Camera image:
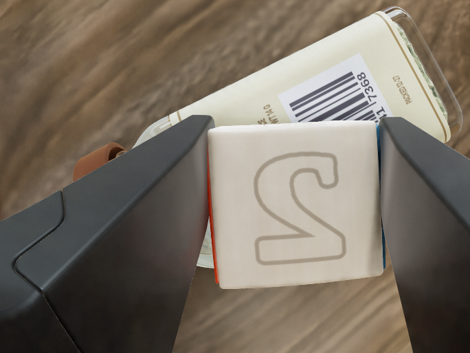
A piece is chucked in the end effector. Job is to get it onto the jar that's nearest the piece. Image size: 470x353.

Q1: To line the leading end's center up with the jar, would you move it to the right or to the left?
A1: Right

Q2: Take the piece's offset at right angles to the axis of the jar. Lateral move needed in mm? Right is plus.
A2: 1 mm

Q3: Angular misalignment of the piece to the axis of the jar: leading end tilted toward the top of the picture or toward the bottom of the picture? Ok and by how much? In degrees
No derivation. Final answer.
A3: Up, 3°

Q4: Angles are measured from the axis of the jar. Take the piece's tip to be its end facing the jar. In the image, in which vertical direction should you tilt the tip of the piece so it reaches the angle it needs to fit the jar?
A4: Down

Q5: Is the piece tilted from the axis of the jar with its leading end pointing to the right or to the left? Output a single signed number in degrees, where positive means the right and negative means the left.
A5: 0

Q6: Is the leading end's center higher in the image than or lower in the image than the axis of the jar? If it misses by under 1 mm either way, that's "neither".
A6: Lower

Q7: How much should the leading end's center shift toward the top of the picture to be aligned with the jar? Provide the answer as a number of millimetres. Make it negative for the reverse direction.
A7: 10
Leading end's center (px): (284, 183)
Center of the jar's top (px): (288, 143)
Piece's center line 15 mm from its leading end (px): (289, 193)
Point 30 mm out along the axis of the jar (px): (301, 143)

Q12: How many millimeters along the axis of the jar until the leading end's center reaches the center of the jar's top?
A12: Can't tell exactly when looking along the axis: about 0 to 10 mm. A look from the side would settle it.
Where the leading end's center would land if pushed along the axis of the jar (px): (283, 183)
